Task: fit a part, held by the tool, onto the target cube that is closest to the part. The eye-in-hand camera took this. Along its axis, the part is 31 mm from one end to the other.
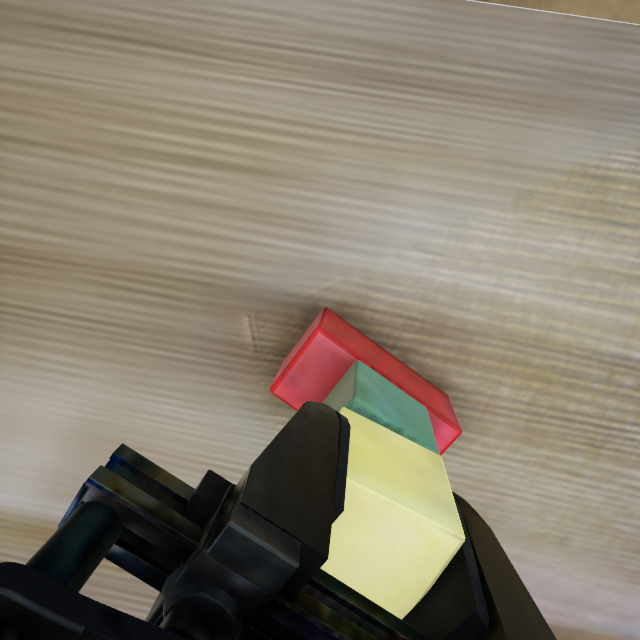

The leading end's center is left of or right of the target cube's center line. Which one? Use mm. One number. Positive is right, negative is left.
0.0
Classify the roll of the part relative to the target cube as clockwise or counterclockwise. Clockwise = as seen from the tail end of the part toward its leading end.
counterclockwise
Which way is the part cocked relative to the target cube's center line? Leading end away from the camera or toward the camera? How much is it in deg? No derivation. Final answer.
0°
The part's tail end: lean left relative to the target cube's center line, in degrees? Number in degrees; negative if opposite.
0
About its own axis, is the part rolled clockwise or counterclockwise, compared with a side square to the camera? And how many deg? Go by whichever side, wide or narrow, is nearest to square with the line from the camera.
clockwise, 28°
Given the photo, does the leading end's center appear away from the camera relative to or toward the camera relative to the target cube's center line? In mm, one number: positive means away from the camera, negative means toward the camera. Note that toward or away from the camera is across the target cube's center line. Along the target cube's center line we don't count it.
-0.8
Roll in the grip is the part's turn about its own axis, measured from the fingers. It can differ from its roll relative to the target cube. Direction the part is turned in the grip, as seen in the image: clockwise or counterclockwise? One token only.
counterclockwise
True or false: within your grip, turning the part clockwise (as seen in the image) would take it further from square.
False
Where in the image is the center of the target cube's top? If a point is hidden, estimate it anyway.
[366, 465]
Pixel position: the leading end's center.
[366, 473]
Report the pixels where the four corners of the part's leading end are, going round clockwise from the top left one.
[342, 404], [442, 455], [388, 537], [293, 490]
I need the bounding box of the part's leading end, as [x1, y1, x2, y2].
[293, 404, 442, 537]
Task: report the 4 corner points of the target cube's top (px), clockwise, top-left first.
[355, 395], [442, 457], [376, 529], [292, 472]
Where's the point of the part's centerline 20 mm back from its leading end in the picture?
[366, 524]
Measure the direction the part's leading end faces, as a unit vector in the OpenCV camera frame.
[0.09, -0.25, 0.96]
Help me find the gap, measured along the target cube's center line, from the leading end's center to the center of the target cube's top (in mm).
5.2 mm
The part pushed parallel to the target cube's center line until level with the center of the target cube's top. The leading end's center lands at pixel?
[366, 462]
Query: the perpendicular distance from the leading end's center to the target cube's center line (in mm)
0.8 mm
